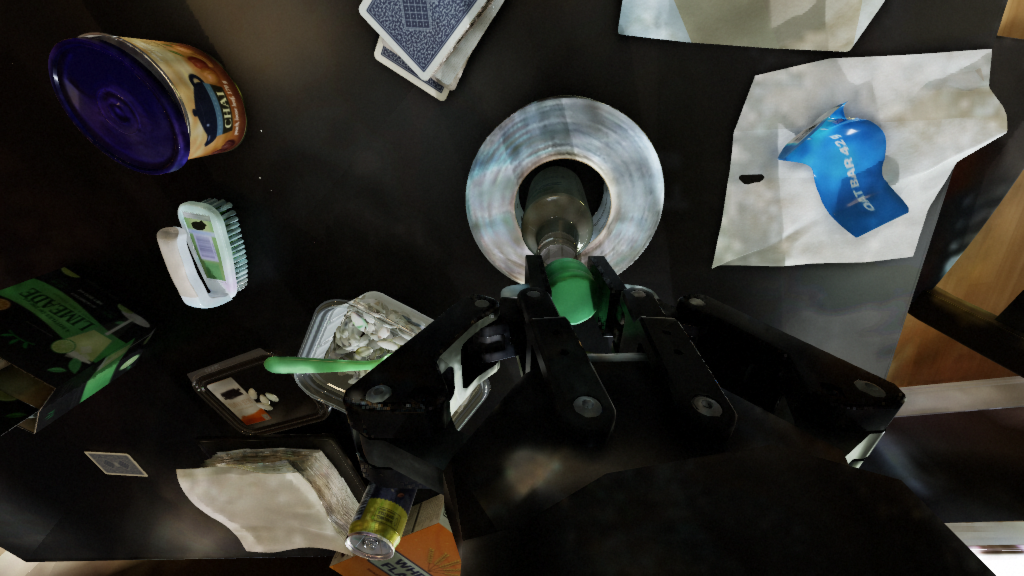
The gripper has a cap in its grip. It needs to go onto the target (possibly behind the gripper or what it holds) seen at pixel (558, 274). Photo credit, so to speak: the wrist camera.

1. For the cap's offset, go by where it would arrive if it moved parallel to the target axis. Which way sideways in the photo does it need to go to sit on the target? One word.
left
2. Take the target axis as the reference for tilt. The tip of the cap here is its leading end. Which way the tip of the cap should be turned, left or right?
It should be turned to the right.
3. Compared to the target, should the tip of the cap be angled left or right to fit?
Right.
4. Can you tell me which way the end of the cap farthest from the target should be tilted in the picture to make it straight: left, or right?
Left
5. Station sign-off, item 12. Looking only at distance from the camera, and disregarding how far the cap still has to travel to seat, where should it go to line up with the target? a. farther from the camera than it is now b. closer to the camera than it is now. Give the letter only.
a
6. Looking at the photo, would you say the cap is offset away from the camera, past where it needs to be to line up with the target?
No
